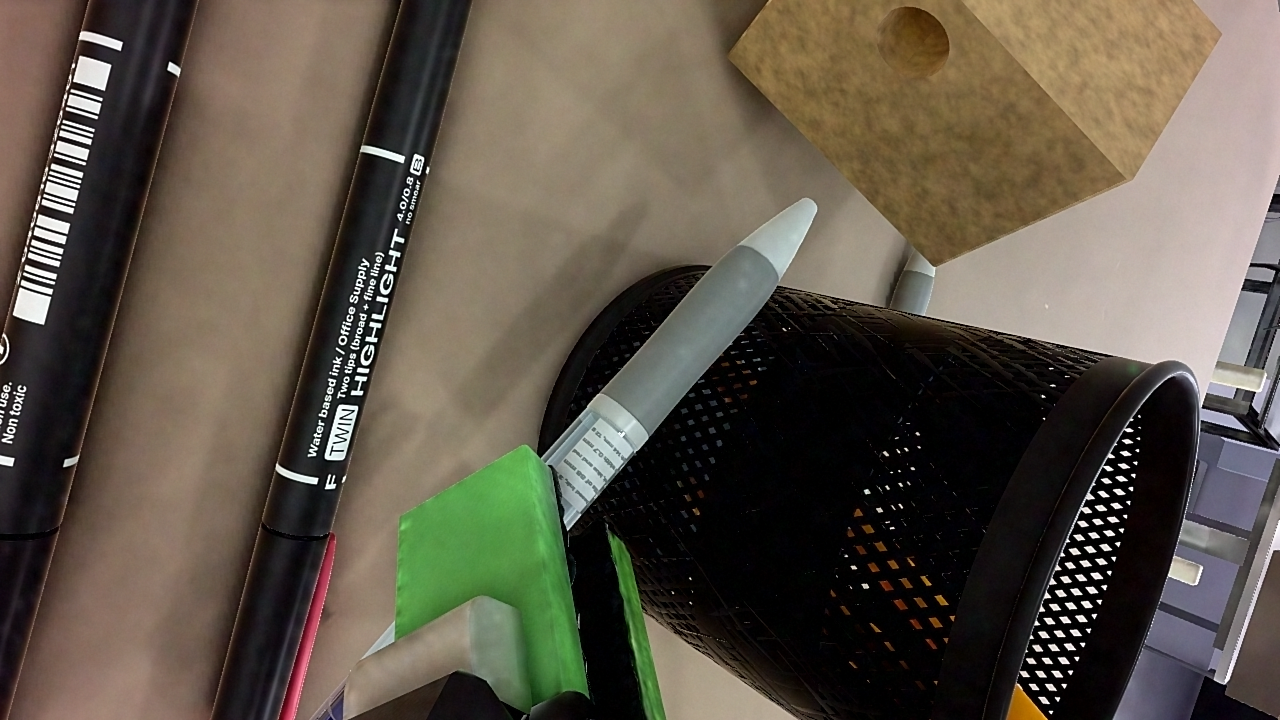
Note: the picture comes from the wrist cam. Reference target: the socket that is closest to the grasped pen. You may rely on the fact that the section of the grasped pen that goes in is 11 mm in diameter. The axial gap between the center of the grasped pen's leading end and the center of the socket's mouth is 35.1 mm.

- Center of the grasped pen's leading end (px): (810, 204)
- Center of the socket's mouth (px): (911, 43)
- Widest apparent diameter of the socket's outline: 78 px
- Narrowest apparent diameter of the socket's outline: 67 px
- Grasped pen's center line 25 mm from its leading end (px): (721, 303)
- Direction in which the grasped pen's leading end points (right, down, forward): [0.65, -0.72, 0.25]
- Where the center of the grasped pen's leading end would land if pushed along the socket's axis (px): (907, 87)
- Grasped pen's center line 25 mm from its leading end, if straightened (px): (729, 301)
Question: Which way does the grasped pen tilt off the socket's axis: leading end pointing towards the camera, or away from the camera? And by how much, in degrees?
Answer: 6° towards
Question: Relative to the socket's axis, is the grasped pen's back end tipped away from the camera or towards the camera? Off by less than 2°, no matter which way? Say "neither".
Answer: Away
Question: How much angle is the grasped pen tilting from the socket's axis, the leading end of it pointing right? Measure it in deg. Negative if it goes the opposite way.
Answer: +1
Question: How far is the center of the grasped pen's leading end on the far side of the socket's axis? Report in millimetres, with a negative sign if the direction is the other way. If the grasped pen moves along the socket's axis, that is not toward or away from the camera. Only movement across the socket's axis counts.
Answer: +8
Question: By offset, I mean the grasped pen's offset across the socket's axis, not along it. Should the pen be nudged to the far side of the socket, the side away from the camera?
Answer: No
